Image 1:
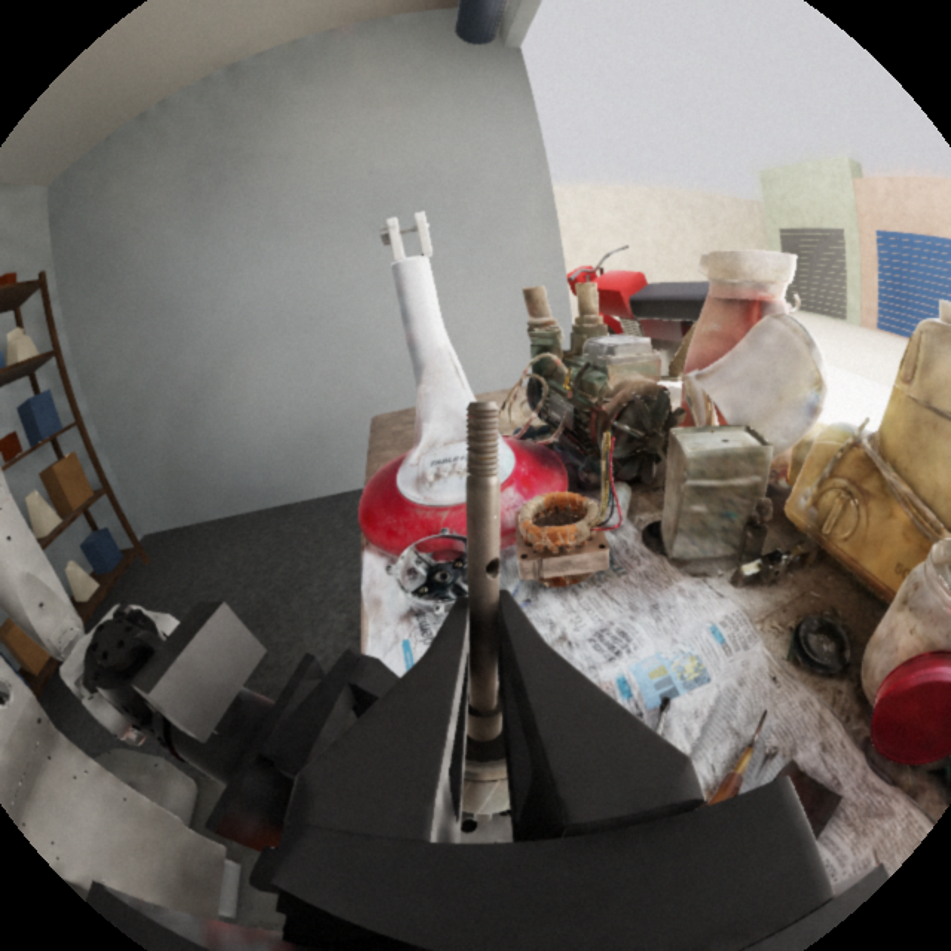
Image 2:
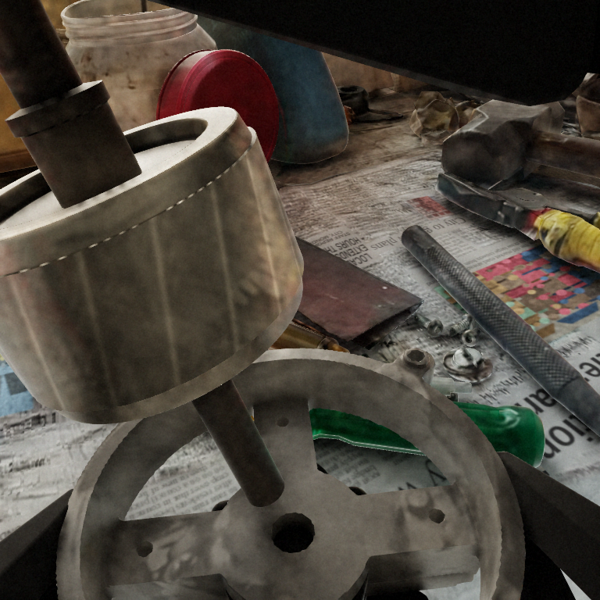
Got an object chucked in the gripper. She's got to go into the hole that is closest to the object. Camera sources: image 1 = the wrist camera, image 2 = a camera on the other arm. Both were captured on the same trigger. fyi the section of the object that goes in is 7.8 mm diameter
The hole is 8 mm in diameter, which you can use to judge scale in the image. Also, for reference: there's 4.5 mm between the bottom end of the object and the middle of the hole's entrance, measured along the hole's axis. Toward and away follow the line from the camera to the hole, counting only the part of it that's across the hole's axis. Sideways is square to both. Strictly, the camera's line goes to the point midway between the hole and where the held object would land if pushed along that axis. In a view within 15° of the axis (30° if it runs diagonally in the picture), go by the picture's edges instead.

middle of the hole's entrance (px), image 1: [468, 825]
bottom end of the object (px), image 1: [483, 816]
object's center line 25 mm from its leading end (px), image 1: [483, 788]
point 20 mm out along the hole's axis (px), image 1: [459, 815]
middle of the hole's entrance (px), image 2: [292, 532]
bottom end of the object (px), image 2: [265, 490]
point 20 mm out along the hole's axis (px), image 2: [287, 464]
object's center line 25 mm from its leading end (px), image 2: [215, 396]
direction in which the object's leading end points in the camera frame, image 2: [0.32, 0.81, 0.49]
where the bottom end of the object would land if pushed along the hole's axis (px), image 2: [267, 503]
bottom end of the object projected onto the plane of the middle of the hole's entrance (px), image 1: [484, 818]
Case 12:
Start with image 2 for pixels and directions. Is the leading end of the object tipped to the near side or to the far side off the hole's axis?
near side
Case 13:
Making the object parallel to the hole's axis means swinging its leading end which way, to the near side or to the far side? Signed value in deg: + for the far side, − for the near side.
7
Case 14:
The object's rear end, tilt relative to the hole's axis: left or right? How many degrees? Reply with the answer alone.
16° left
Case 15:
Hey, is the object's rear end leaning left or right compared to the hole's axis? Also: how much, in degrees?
16° left
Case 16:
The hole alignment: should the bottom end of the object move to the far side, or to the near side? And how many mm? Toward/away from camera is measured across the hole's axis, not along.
6.8 mm to the near side
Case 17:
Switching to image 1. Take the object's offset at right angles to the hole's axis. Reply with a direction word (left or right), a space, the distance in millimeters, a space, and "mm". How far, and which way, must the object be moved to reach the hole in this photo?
left 7.9 mm
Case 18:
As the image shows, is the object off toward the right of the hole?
Yes
